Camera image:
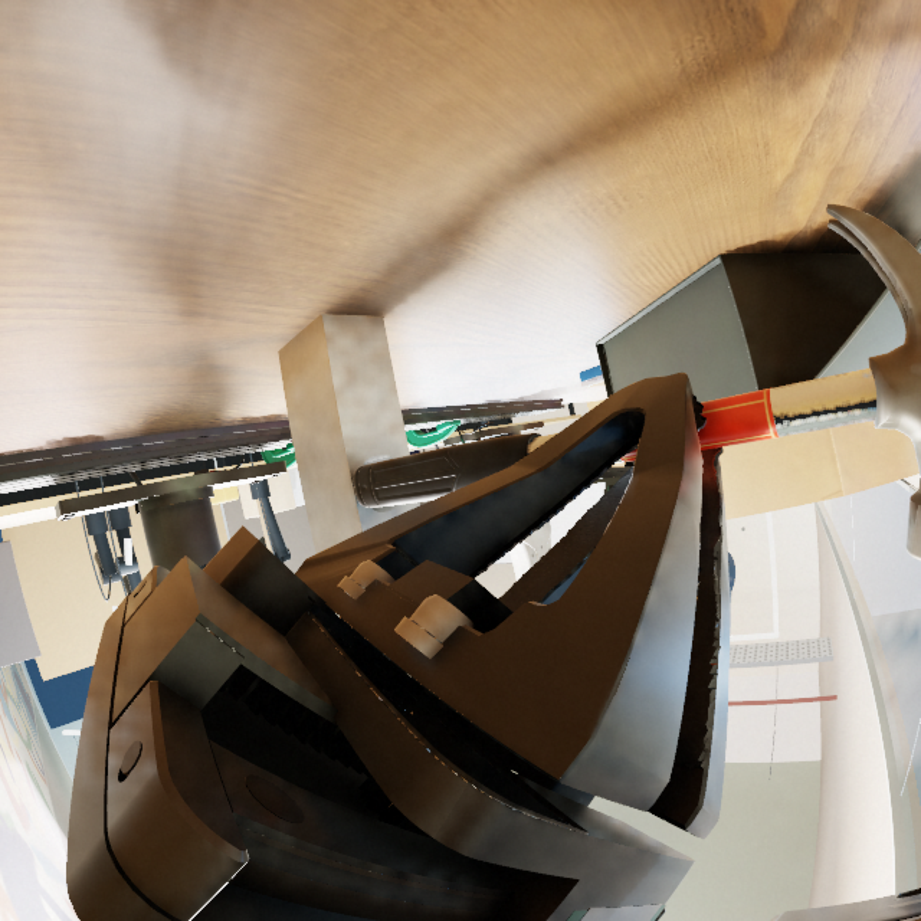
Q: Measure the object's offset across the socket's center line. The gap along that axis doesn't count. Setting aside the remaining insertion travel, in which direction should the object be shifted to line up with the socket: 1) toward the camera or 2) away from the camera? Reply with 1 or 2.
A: 2
